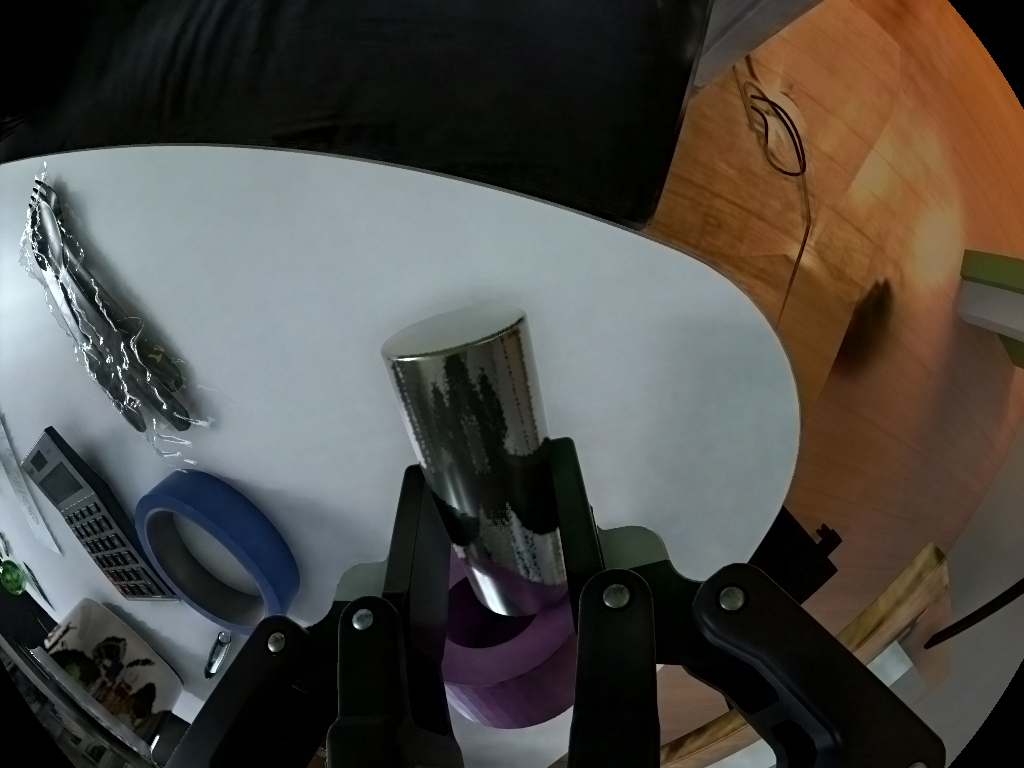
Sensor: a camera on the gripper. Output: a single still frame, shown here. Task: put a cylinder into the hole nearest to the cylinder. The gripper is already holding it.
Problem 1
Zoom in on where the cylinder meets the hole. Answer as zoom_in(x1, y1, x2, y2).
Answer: zoom_in(280, 258, 790, 768)
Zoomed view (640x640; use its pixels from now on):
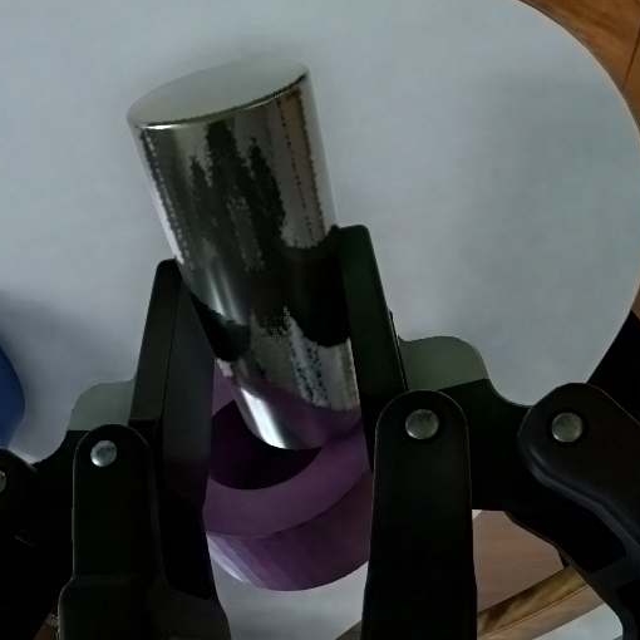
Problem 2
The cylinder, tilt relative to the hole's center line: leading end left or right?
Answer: left
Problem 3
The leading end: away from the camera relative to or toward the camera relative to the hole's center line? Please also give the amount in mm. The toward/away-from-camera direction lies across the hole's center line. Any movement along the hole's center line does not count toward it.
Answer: away, 2.7 mm
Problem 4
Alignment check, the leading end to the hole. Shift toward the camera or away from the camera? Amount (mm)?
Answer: toward, 2.7 mm
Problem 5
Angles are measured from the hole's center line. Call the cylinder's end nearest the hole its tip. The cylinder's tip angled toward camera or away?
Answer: away
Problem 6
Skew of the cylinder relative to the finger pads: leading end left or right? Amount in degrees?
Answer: 0 degrees
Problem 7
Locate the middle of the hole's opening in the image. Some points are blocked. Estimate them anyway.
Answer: (261, 434)
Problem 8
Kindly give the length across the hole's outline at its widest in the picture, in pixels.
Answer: 136 px
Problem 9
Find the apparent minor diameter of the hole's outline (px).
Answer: 95 px
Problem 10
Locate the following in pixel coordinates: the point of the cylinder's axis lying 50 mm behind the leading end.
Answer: (257, 240)
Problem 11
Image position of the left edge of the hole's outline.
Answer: (198, 459)
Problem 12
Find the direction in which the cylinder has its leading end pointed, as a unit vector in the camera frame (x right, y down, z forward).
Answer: [0.20, 0.89, 0.41]
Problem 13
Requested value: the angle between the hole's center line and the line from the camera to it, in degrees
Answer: 44 degrees
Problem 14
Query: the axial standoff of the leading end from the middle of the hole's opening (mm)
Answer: 3.1 mm
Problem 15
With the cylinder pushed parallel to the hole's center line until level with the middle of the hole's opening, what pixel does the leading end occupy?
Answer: (307, 406)
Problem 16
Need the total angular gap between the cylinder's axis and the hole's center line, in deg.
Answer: 8 degrees
